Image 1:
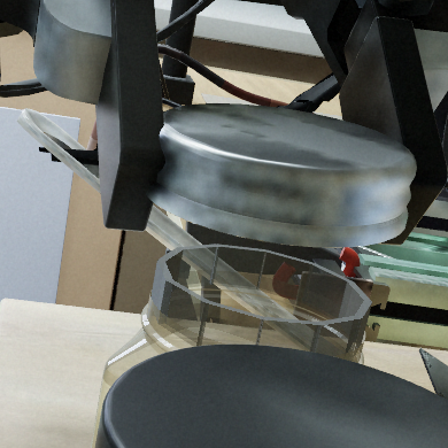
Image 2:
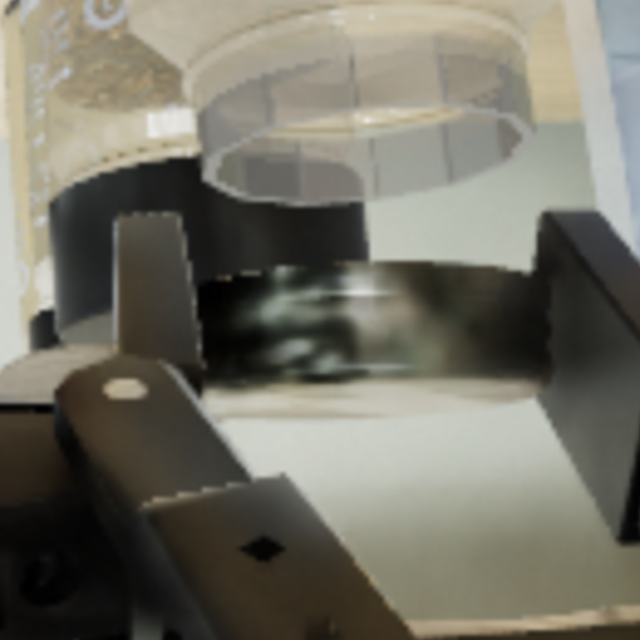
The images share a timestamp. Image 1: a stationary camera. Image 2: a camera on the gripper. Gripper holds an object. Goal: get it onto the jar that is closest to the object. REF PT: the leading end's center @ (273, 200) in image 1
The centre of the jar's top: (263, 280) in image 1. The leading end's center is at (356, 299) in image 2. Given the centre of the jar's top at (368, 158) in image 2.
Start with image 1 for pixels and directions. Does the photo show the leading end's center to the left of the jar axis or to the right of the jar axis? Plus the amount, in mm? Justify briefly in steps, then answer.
Leading end at (273, 200), jar at (263, 280)
Gap along the axis ≈ 15.4 mm
Pushed straight on, it lands at (255, 286)
Its miss has a component of 7.4 px to the left
Scale that way ≈ 5.75 px/mm
Offset = 7.4 / 5.75 = 1.3 mm
So: left, 1.3 mm

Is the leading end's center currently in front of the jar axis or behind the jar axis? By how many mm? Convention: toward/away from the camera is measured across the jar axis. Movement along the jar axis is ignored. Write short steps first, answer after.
Image 1: leading end at (273, 200), jar at (263, 280)
Image 2: leading end at (356, 299), jar at (368, 158)
Let g be the gap along the axis, d the offset away from image 1's camera, and s the offset to the right in image 1
s ≈ -1.3 mm
In image 1 it looks 13.4 mm out along the axis: 0.95 g + 0.31 d = 13.4
In image 2 it looks 15.5 mm out along the axis: 0.96 g - 0.24 d + 0.14 s = 15.5
Solving: g = 15.4 mm, d = -3.9 mm
So: in front, 3.9 mm

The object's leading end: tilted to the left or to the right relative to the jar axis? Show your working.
Leading end at (273, 200)
10 mm back along its center line: (282, 142)
If it were straight, that would be at (285, 142)
The difference has a component of 2.5 px to the left
At about 6.13 px/mm, that's 2.5 / 6.13 = 0.4 mm
Its back end leans asin(0.4 / 10) = 2° that way, so its leading end points to the right
So: right

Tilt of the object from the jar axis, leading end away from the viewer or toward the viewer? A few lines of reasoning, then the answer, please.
If it were straight, the object would be seen about 76° from end-on
It's seen about 74° from end-on
Its back end leans 76 - 74 = 2° toward the viewer, so its leading end points away from the viewer
So: away

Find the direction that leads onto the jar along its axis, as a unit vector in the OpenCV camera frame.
[-0.17, 0.93, 0.34]

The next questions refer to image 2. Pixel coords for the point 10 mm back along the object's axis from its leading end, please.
(360, 387)

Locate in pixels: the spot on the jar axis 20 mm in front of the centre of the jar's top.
(388, 332)

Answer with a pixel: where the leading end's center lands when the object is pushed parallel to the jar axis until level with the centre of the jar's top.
(342, 168)
